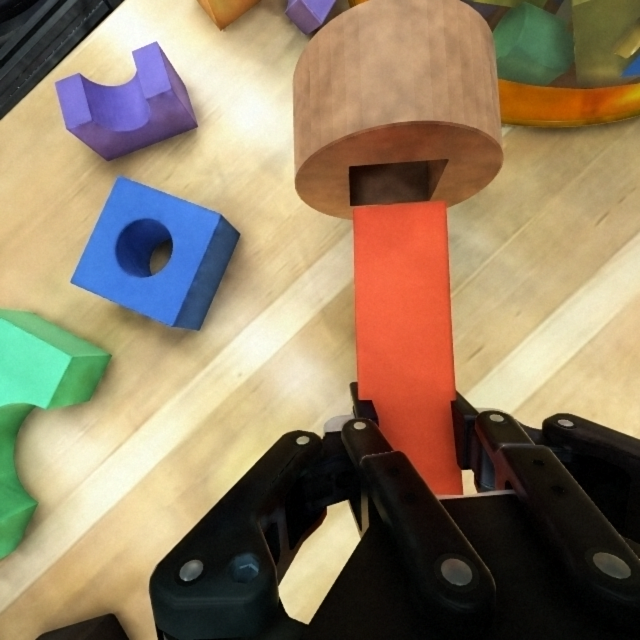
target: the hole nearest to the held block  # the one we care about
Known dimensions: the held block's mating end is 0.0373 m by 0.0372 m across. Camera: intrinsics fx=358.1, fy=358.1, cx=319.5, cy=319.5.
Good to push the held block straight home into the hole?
Yes. It's lined up and straight, so guide it straight in.
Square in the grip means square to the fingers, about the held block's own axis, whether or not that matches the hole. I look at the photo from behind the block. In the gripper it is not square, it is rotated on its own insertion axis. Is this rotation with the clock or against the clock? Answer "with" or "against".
against
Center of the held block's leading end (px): (395, 220)
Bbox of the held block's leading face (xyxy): [352, 199, 447, 236]
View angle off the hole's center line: 65 degrees
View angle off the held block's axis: 70 degrees
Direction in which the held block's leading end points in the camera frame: [-0.02, -1.00, 0.09]
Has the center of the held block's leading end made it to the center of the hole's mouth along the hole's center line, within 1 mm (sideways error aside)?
No
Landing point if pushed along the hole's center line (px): (393, 186)
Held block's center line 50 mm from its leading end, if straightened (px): (400, 331)
